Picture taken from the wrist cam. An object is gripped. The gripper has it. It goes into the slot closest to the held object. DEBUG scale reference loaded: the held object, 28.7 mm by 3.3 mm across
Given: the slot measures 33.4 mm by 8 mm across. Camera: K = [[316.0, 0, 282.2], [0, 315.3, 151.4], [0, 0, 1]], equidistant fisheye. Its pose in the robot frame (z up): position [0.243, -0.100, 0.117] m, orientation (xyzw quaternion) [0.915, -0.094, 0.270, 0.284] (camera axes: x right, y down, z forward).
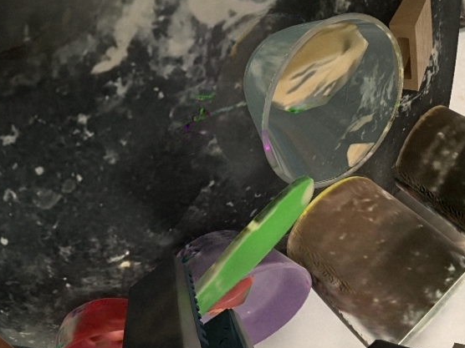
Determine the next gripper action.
Swing the object's rear end 10.7° right, pivoting on its leading end. Turn it 11.6° counterclockwise, as seen from its rear end. Shift the object 13 mm right and 2 mm away from the camera. Then slide it straight in.

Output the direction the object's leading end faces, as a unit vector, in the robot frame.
[0.94, 0.24, -0.24]

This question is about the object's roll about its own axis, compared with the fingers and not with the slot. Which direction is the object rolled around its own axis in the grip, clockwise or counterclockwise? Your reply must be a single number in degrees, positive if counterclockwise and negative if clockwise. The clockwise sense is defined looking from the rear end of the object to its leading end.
-35.6

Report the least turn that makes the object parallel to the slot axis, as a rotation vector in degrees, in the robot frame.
[-1, 10, 5]

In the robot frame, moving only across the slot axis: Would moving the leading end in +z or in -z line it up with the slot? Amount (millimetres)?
10 mm +z
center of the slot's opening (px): (404, 59)
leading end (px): (312, 183)
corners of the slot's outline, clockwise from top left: (397, 36), (408, 37), (411, 79), (400, 78)
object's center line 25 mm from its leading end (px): (275, 223)
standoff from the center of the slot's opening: 116 mm
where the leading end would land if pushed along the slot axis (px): (388, 48)
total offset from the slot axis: 13 mm
